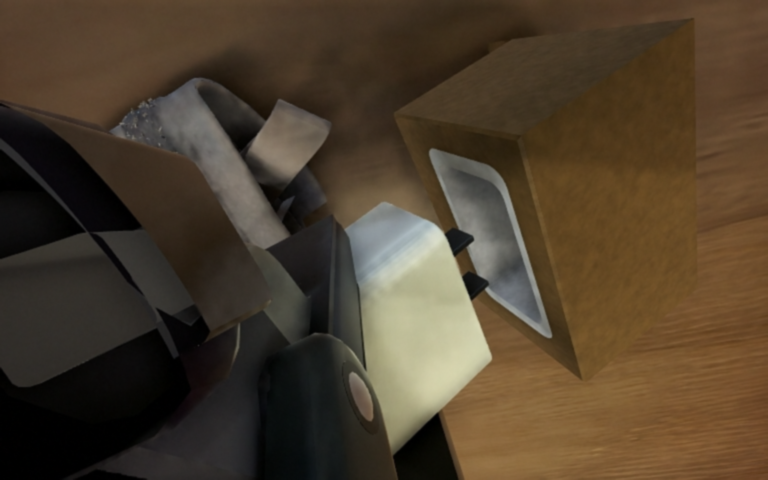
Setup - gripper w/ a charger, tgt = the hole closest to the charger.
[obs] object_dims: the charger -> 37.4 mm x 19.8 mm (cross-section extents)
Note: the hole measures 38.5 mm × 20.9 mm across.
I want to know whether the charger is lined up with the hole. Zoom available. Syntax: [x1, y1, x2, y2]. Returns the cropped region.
[280, 40, 590, 350]
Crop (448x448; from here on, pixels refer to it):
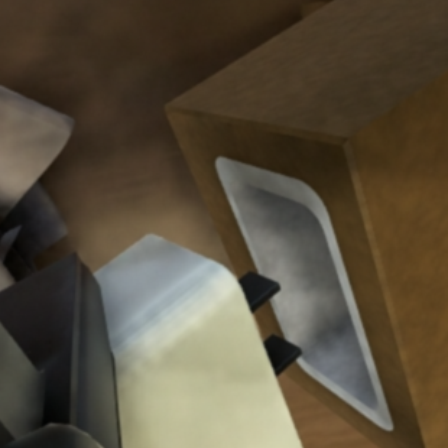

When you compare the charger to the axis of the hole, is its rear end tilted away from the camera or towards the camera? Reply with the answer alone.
Towards

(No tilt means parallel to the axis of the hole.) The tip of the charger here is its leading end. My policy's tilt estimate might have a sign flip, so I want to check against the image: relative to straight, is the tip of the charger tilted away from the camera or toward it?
The tip is tilted away from the camera.

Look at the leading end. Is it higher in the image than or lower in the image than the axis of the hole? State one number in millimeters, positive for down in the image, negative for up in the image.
-0.7

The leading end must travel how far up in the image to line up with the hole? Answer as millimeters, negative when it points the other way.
-0.7

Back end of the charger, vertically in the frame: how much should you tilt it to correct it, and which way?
4°, up

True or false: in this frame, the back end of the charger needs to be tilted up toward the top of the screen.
True

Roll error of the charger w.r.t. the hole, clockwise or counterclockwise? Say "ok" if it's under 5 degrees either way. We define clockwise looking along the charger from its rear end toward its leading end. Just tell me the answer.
ok

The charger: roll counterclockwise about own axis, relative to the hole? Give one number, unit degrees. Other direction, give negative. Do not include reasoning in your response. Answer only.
-2

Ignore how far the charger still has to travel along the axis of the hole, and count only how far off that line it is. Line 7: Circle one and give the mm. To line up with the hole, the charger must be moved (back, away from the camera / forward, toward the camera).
Back, away from the camera, 2.3 mm

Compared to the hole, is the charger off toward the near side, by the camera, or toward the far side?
Toward the near side, 2.3 mm.
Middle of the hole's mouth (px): (304, 298)
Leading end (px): (277, 312)
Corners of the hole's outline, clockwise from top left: (224, 175), (316, 208), (383, 418), (297, 356)
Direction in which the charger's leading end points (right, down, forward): [0.76, -0.58, 0.28]
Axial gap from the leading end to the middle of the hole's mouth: 5.5 mm
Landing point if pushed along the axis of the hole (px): (306, 291)
